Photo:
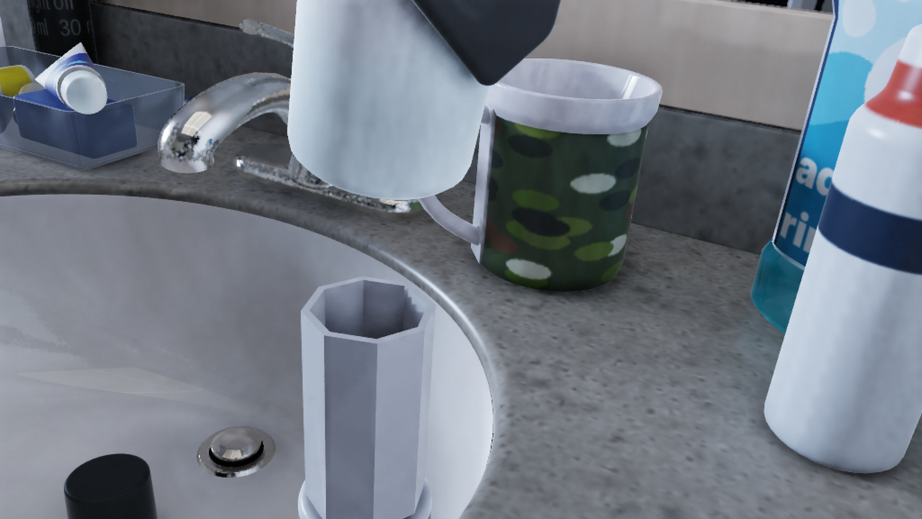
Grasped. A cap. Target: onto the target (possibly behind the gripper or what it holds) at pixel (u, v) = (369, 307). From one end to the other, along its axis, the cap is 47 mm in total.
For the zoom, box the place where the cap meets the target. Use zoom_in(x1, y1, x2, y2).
zoom_in(160, 0, 640, 480)
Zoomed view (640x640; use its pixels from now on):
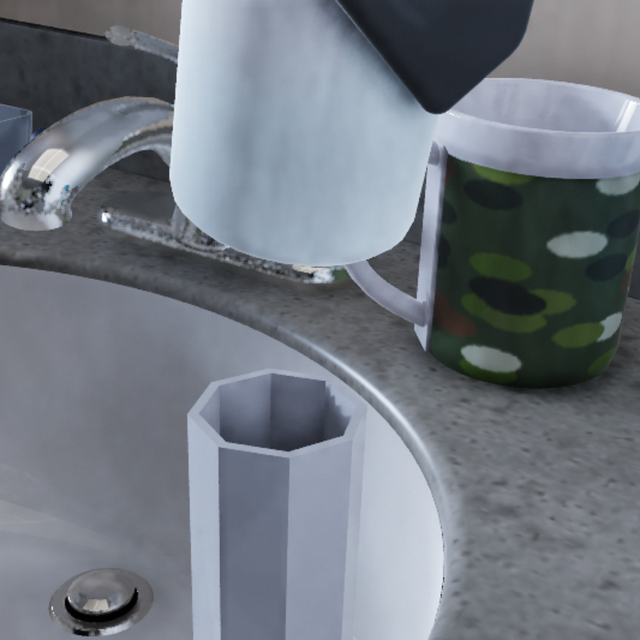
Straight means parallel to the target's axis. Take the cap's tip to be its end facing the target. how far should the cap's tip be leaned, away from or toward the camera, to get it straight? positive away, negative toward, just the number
-10.5°
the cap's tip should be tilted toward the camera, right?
yes
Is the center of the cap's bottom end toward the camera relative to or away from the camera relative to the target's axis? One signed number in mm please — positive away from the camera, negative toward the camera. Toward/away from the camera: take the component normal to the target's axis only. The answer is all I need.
-2.5
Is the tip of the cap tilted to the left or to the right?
The tip is tilted to the left.
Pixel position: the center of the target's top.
[279, 409]
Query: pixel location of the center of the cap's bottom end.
[292, 207]
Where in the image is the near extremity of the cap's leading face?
[288, 271]
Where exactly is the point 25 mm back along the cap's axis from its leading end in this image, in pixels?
[323, 7]
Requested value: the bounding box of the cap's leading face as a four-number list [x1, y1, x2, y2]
[170, 151, 408, 273]
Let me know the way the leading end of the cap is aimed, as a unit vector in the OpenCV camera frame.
[-0.20, 0.79, 0.58]
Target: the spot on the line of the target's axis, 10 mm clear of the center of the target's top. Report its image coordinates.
[280, 344]
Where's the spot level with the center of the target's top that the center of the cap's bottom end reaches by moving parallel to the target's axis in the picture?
[287, 418]
